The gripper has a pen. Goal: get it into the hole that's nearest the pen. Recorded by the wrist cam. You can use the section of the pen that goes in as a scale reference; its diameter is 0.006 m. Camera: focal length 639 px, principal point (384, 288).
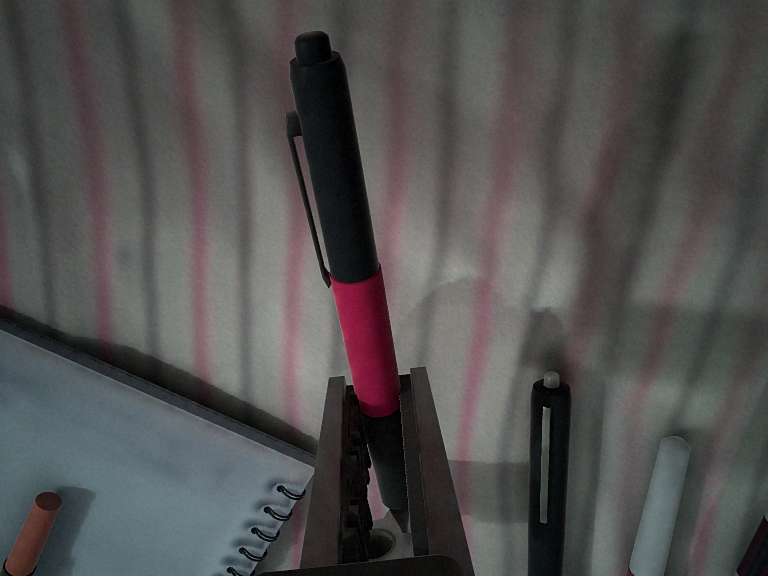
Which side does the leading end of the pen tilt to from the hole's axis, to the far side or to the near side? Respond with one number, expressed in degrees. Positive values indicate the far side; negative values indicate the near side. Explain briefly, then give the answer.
If it were straight, the pen would be seen about 50° from end-on
It's seen about 34° from end-on
Its back end leans 50 - 34 = 16° to the near side, so its leading end points to the far side
Answer: 16
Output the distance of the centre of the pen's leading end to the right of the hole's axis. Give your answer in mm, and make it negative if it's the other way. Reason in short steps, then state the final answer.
Leading end at (404, 529), hole at (373, 544)
Gap along the axis ≈ 0.7 mm
Pushed straight in, it lands at (405, 531)
Its miss has a component of 33.5 px right
Scale that way ≈ 3.52 px/mm
Offset = 33.5 / 3.52 = 9.5 mm
Answer: 9.5
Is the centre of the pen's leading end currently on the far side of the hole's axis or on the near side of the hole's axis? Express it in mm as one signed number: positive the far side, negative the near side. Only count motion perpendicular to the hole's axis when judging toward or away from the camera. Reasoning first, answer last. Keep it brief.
Leading end at (404, 529), hole at (373, 544)
Gap along the axis ≈ 0.7 mm
Pushed straight in, it lands at (405, 531)
Its miss has a component of 4.9 px to the far side
Scale that way ≈ 2.46 px/mm
Offset = 4.9 / 2.46 = 2.0 mm
Answer: 2.0
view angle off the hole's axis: 49 degrees
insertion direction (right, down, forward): [0.17, 0.92, 0.34]
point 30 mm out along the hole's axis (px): (353, 455)
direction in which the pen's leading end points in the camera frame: [0.13, 0.80, 0.58]
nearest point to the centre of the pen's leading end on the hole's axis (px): (373, 542)
